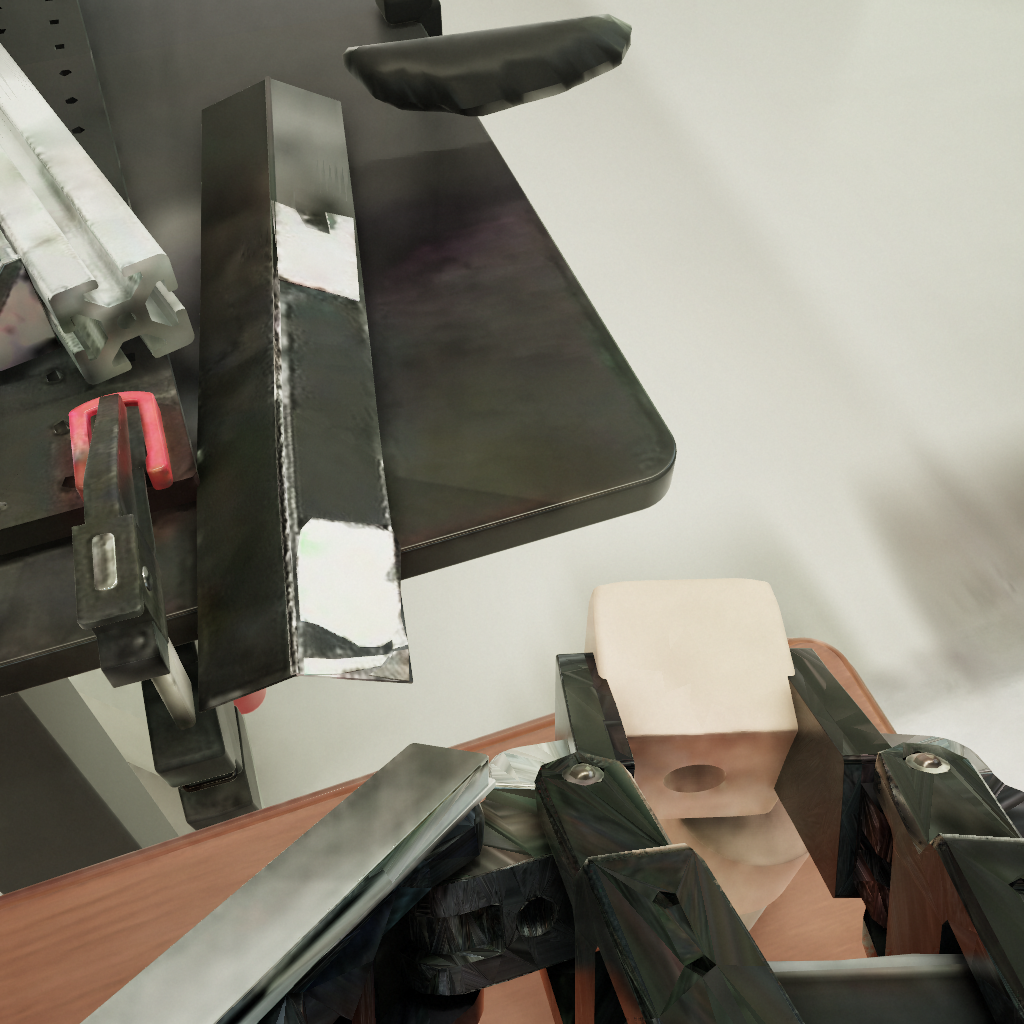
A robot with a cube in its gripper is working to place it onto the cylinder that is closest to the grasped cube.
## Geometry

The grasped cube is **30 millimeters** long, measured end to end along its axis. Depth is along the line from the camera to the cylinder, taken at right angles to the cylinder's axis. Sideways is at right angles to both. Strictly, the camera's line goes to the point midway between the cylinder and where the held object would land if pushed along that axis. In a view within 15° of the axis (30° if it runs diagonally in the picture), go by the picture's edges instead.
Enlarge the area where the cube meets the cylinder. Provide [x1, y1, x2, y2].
[330, 540, 800, 1010]
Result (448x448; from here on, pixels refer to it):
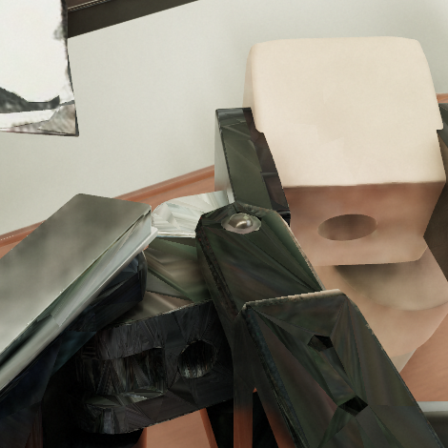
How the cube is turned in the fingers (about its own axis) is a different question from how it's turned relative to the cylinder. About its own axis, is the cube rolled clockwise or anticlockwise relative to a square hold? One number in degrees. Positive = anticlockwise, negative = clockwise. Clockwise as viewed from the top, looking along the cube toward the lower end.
-0.4
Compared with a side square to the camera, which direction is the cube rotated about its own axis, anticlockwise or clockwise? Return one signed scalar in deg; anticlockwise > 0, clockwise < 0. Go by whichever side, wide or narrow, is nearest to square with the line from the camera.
19.8
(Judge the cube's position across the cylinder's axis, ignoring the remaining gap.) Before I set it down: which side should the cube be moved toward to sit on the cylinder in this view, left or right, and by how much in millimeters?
Right, 14.4 millimeters
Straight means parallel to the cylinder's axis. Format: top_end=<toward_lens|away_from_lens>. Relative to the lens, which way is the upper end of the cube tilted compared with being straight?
top_end=away_from_lens
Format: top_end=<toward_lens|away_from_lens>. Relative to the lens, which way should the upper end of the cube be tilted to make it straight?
top_end=toward_lens
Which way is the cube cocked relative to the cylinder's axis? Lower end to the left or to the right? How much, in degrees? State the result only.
right, 1.0°
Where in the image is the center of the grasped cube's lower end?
(326, 194)
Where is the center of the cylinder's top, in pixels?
(399, 230)
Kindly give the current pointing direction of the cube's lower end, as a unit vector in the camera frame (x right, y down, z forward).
[0.00, 0.64, 0.76]
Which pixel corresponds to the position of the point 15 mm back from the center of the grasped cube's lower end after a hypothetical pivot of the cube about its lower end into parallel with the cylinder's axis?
(336, 156)
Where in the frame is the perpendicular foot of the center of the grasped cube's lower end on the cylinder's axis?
(401, 225)
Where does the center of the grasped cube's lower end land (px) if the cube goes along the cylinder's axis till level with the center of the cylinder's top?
(324, 199)
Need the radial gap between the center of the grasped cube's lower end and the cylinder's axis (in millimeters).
14.4 mm
